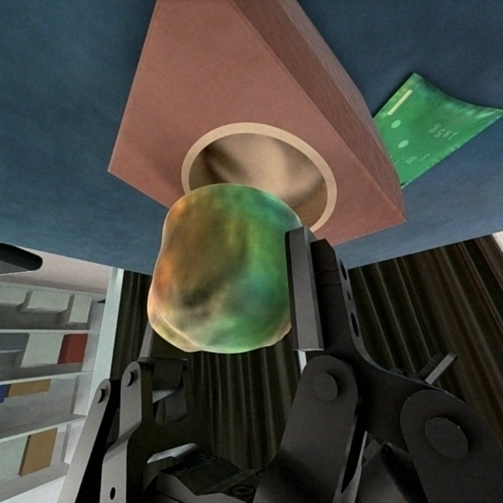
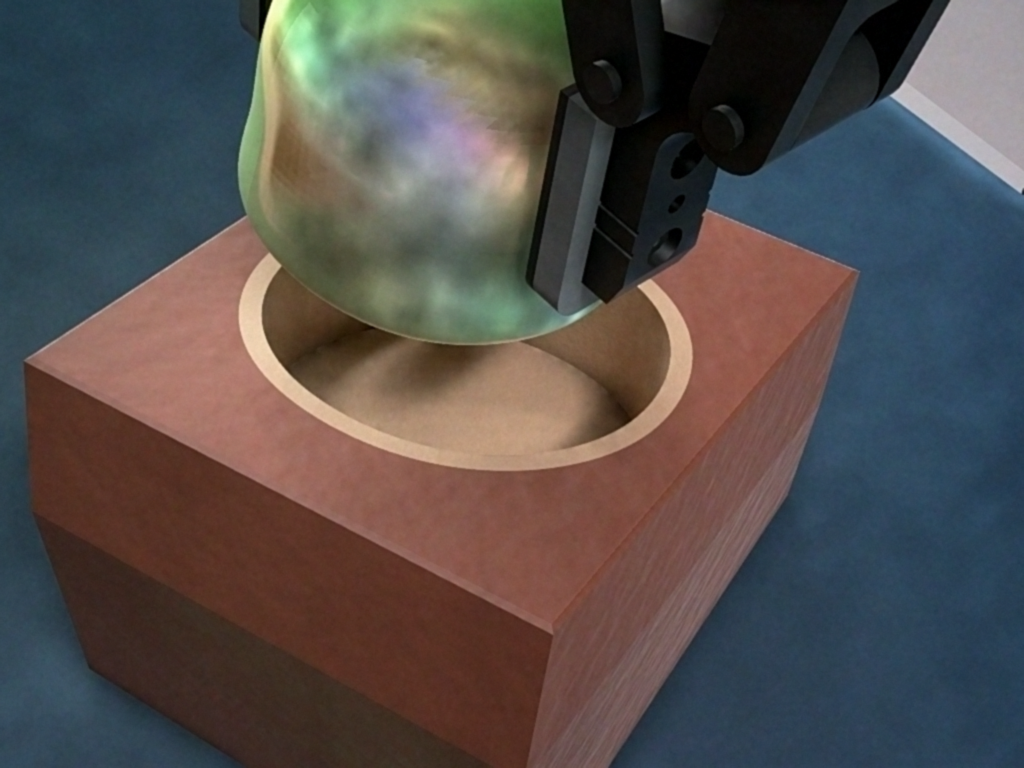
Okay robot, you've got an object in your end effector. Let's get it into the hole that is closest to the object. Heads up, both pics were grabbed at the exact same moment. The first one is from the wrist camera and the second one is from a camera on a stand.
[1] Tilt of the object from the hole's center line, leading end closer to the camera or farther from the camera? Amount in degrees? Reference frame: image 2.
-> farther, 8 deg
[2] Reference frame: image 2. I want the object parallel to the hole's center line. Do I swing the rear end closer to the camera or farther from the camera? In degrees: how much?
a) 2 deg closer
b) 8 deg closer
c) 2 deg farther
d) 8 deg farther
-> d
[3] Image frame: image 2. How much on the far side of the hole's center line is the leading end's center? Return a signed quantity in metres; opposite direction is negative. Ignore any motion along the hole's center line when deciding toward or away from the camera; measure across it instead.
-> 0.0046
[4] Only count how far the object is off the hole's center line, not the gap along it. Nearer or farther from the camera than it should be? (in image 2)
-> farther
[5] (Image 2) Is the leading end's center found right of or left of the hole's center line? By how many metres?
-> left, 0.0070 m
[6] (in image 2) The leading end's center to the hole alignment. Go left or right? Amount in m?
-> right, 0.0070 m
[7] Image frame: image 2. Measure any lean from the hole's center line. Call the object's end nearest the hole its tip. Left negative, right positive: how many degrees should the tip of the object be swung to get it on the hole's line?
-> 4°
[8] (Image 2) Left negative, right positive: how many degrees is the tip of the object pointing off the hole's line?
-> -4°
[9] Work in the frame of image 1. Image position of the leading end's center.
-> [235, 233]
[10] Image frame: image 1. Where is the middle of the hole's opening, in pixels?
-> [255, 200]
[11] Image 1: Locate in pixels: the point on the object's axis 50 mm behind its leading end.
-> [219, 350]
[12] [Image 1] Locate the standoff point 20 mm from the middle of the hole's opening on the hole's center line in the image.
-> [245, 234]
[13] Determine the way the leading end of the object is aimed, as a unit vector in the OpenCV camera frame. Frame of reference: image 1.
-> [0.06, -0.83, 0.55]
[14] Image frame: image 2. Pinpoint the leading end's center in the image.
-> [437, 214]
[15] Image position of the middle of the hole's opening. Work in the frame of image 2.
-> [468, 323]
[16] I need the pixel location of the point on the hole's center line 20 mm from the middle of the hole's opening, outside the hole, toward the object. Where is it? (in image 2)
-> [483, 217]
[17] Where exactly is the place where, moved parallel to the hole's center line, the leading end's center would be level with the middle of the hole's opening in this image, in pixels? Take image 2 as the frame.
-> [427, 301]
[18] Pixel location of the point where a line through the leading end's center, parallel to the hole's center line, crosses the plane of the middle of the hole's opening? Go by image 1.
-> [243, 206]
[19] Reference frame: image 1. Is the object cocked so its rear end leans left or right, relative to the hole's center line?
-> right
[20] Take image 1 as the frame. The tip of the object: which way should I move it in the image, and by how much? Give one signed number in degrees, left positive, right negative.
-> -8°
